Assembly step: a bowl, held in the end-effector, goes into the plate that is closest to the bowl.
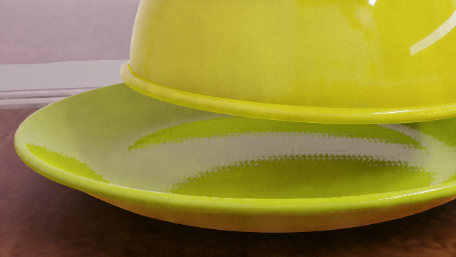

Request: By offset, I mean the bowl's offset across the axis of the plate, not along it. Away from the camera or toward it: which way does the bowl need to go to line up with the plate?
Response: toward

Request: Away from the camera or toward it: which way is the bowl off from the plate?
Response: away

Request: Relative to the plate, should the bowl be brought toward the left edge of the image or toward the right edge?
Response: It should be brought toward the left edge.

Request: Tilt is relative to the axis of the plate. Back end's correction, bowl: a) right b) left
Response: b

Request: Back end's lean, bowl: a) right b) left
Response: a

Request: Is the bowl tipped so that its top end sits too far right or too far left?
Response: right
